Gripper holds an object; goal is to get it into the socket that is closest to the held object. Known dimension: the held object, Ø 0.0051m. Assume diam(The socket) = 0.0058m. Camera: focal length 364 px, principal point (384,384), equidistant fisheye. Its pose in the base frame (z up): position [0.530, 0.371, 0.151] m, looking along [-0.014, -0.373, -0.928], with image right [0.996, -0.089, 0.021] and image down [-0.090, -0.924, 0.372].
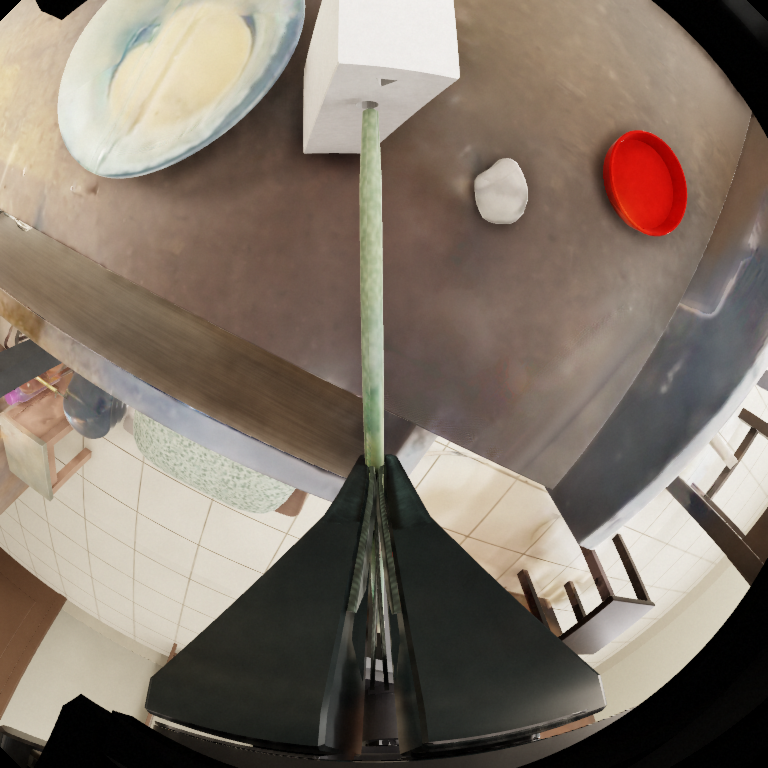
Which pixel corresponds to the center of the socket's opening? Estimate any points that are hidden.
(367,104)

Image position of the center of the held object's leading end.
(370,109)

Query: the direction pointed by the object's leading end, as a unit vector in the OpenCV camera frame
[-0.01, -0.97, -0.25]

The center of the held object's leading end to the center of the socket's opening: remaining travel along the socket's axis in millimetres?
3.1 mm

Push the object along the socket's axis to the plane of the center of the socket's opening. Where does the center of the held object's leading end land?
(370,98)

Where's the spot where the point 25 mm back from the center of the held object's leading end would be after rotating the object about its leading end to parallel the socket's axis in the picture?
(372,202)

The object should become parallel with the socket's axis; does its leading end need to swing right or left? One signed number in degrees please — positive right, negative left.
-1

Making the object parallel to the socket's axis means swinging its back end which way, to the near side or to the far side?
far side

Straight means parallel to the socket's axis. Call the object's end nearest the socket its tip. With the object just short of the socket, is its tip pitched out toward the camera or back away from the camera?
Back away from the camera

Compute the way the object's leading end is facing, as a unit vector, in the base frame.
[0.08, 0.99, -0.13]

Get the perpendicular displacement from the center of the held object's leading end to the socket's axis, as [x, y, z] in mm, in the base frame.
[-0.8, 0.1, -4.6]

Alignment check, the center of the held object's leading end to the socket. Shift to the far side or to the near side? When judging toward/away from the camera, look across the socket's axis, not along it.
far side

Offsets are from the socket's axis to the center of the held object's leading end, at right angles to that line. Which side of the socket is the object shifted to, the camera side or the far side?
The camera side, 4.6 mm.

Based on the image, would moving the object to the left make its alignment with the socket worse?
No

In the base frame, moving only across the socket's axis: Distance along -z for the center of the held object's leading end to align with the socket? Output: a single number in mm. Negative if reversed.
4.6
